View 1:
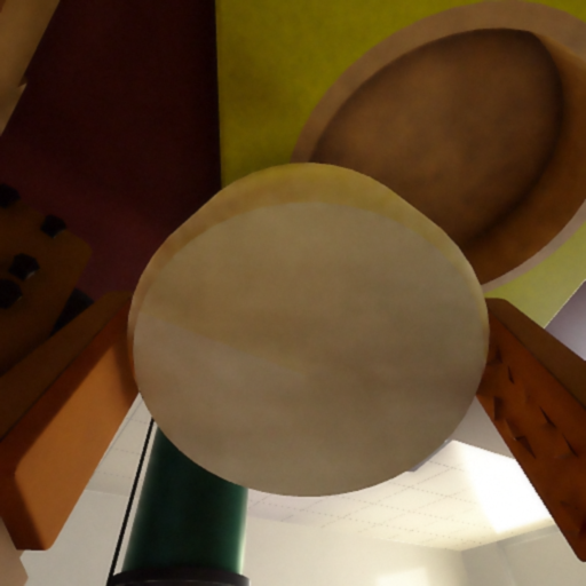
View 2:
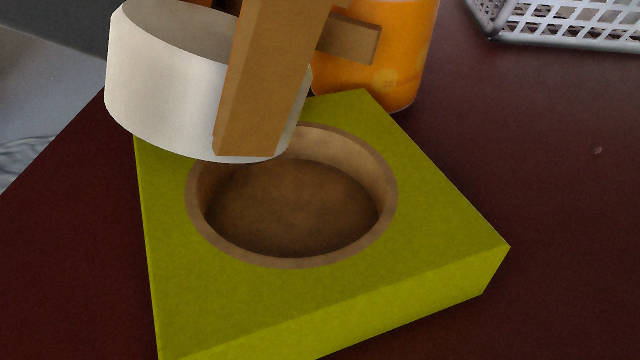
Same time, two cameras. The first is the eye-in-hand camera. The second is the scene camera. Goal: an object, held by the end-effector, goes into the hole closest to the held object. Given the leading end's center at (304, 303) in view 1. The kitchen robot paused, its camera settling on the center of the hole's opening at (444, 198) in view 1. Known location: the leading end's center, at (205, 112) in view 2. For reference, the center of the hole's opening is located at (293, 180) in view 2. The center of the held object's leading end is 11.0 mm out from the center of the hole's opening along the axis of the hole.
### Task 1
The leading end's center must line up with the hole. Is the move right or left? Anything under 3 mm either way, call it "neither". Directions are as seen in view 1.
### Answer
right

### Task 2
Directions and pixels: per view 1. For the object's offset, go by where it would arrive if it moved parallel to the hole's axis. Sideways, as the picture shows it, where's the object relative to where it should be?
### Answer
Too far left

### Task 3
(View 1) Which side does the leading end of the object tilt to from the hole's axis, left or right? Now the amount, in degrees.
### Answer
5° left

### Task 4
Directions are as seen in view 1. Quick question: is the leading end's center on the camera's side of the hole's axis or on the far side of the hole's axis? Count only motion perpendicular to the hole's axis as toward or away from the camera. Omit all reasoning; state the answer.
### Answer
far side

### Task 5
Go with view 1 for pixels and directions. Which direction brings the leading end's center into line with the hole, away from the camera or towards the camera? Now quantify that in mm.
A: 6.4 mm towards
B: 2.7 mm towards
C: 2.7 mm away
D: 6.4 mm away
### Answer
A

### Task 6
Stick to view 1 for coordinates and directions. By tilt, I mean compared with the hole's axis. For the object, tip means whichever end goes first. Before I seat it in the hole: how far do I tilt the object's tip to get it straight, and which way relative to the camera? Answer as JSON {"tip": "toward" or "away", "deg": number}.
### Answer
{"tip": "toward", "deg": 20}

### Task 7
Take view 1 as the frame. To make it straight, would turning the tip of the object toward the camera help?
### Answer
Yes
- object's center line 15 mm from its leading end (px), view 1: (306, 344)
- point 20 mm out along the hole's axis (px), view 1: (484, 270)
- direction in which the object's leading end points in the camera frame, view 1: [0.01, -0.40, 0.91]
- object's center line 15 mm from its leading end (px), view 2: (216, 63)
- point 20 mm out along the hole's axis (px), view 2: (293, 121)
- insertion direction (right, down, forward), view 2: [-0.05, 0.73, 0.68]
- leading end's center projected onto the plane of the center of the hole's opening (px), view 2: (210, 143)
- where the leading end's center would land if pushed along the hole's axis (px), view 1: (302, 265)

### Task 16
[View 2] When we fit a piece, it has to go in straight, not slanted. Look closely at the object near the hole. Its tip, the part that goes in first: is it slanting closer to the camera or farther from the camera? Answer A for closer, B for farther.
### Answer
A

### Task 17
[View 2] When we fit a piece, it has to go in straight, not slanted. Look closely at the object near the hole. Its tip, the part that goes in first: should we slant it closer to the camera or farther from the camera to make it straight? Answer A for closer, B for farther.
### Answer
B
